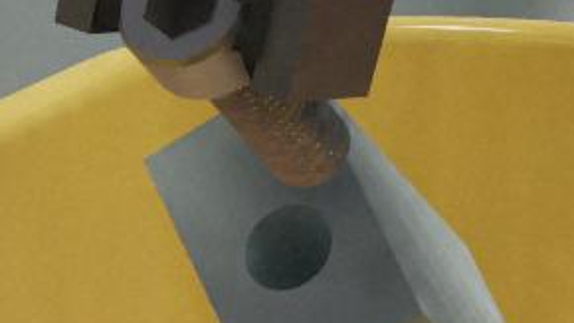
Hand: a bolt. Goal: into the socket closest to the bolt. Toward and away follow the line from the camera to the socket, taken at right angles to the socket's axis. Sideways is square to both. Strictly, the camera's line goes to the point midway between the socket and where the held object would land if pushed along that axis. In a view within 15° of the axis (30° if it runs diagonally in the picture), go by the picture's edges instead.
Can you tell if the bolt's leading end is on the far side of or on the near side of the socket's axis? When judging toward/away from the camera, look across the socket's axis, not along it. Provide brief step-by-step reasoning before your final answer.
Leading end at (311, 150), socket at (288, 247)
Gap along the axis ≈ 17.0 mm
Pushed straight in, it lands at (387, 233)
Its miss has a component of 56.8 px to the near side
Scale that way ≈ 9.65 px/mm
Offset = 56.8 / 9.65 = 5.9 mm
So: Near side
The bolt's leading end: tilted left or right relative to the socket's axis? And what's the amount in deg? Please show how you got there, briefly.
Leading end at (311, 150)
20 mm back along its center line: (222, 47)
If it were straight, that would be at (218, 48)
The difference has a component of 3.5 px right
At about 12.24 px/mm, that's 3.5 / 12.24 = 0.3 mm
Its back end leans asin(0.3 / 20) = 1° that way, so its leading end points left
So: Left, 1°
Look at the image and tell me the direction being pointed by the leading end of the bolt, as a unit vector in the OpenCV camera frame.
[0.44, 0.38, 0.81]
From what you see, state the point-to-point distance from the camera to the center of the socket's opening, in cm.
71.2 cm
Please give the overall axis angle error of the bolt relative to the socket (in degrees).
1°
